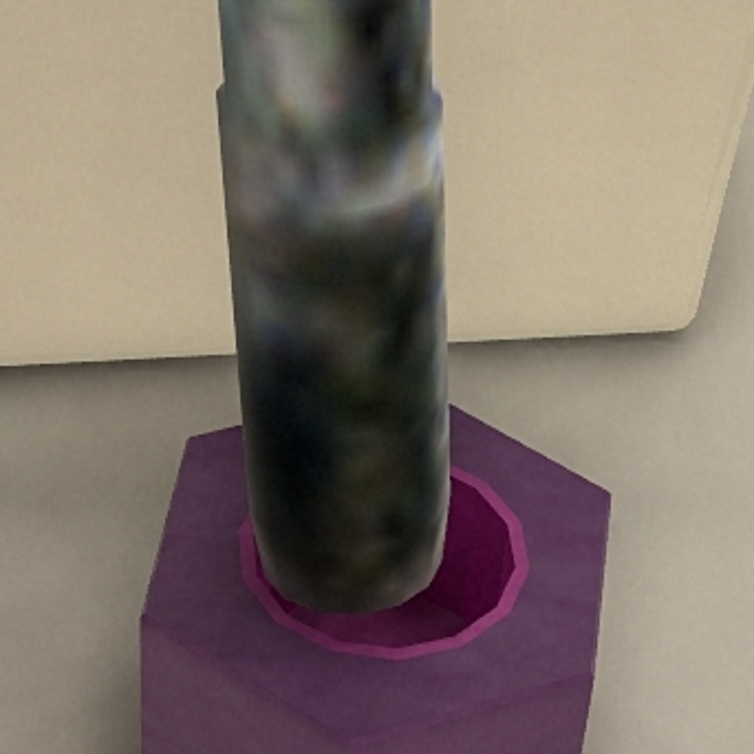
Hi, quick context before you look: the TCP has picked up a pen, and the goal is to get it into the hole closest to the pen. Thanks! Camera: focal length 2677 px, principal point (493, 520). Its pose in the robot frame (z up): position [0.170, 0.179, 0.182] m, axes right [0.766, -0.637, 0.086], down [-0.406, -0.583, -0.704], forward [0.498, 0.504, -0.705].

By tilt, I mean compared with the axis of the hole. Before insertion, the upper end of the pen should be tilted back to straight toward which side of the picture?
Right
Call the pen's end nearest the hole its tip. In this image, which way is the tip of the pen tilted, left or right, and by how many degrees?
Right, 5.3 degrees
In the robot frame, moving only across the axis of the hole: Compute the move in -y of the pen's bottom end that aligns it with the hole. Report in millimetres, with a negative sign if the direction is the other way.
-0.9
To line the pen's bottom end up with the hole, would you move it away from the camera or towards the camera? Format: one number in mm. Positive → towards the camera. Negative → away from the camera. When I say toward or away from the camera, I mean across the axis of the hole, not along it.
-3.3
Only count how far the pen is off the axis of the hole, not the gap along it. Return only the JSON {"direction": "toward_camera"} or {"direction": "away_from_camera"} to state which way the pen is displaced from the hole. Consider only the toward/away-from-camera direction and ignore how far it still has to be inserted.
{"direction": "toward_camera"}
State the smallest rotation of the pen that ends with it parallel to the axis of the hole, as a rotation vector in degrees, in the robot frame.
[9, 0, 0]
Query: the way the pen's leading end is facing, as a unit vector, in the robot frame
[-0.01, -0.15, -0.99]
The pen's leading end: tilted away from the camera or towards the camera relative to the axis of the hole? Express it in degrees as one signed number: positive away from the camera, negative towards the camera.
-6.7
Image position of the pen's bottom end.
(352, 566)
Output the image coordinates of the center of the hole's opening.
(384, 549)
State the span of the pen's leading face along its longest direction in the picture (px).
181 px
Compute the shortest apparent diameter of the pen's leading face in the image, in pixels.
112 px
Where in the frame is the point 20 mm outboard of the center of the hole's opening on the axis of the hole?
(399, 365)
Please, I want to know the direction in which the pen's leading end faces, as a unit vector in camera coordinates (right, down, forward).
[0.00, 0.78, 0.62]
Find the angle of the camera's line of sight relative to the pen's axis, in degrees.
50.8 degrees
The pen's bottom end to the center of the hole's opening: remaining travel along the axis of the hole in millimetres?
1.2 mm
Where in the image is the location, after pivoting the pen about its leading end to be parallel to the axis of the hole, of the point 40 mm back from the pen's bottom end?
(380, 167)
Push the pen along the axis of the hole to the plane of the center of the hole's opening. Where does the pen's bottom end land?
(351, 576)
